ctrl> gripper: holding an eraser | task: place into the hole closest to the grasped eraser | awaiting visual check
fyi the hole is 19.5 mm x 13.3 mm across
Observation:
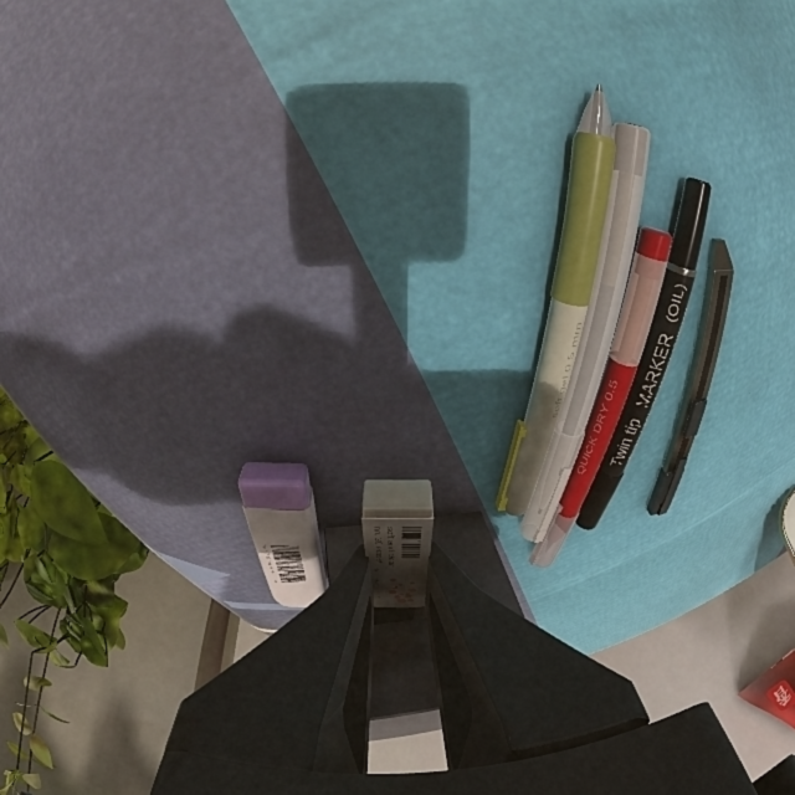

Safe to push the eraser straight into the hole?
No. Swing the eraser's back end 3 degrees to the right, pivoting on its leading end. Turn it 11 degrees anticlockwise, as seen from its back end. Then guide it straight in.
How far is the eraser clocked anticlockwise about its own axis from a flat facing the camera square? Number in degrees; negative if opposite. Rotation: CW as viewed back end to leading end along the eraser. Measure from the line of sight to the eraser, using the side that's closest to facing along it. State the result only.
-1
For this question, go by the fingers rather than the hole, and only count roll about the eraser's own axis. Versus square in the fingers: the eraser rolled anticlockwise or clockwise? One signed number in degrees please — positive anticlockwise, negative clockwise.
-2
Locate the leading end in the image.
[398, 595]
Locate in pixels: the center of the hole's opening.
[396, 604]
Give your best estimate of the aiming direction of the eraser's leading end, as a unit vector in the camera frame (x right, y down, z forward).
[0.00, 0.81, 0.58]
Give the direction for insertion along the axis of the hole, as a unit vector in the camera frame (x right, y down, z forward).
[-0.05, 0.83, 0.56]
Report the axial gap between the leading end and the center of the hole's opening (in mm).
6.1 mm
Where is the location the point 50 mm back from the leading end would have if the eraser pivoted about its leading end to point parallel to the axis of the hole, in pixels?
[410, 492]
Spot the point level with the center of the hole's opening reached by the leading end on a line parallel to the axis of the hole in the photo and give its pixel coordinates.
[397, 604]
